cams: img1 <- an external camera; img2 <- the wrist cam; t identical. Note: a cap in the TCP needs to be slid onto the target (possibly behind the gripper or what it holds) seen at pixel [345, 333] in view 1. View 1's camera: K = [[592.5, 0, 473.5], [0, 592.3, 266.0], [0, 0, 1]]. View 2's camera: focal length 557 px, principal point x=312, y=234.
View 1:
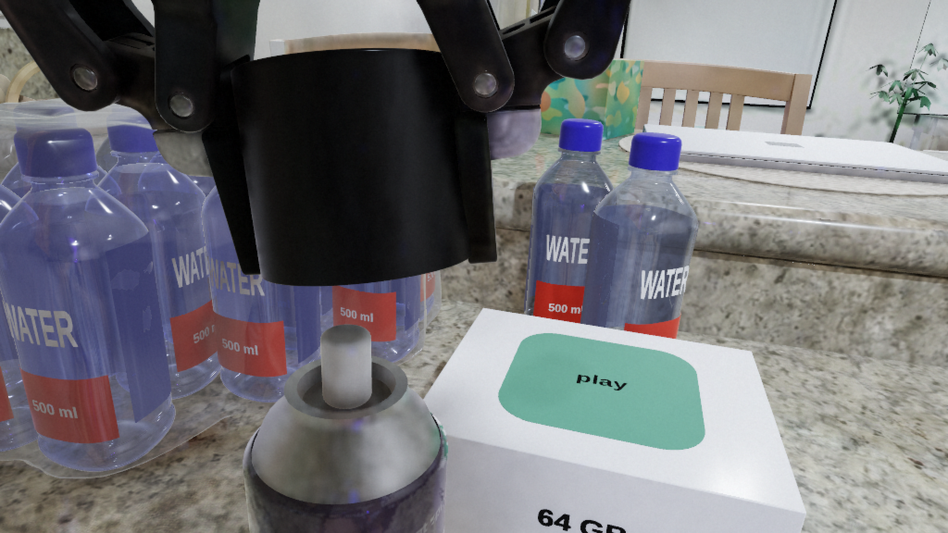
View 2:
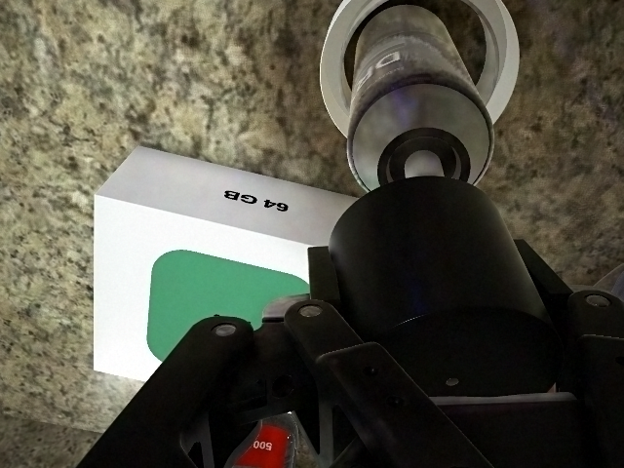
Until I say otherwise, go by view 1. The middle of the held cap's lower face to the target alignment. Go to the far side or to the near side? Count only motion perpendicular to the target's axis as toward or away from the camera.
near side
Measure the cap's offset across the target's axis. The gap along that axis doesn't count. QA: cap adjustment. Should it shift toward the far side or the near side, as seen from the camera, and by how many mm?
Near side, 10.0 mm
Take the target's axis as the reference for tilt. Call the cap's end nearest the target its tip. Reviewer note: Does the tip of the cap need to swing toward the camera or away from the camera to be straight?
The tip needs to swing 10.5° away from the camera.
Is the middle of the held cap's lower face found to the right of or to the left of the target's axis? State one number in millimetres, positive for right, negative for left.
+6.1
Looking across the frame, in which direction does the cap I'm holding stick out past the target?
To the right.
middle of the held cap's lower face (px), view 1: x=369, y=261
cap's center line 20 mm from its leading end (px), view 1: x=360, y=180
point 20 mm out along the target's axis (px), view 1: x=343, y=254
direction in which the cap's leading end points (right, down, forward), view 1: [0.08, 0.98, 0.20]
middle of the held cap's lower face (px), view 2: x=414, y=246
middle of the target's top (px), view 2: x=426, y=190
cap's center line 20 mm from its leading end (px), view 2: x=428, y=297
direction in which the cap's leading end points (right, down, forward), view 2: [-0.05, -0.66, 0.75]
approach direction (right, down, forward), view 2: [0.09, -0.53, 0.84]
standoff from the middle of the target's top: 14.4 mm
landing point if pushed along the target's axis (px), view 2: x=411, y=221
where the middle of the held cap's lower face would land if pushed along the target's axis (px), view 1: x=370, y=314
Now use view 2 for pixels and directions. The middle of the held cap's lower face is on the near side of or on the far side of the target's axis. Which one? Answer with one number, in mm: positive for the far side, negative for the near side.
+10.1
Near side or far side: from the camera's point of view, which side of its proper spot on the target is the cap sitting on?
Far side
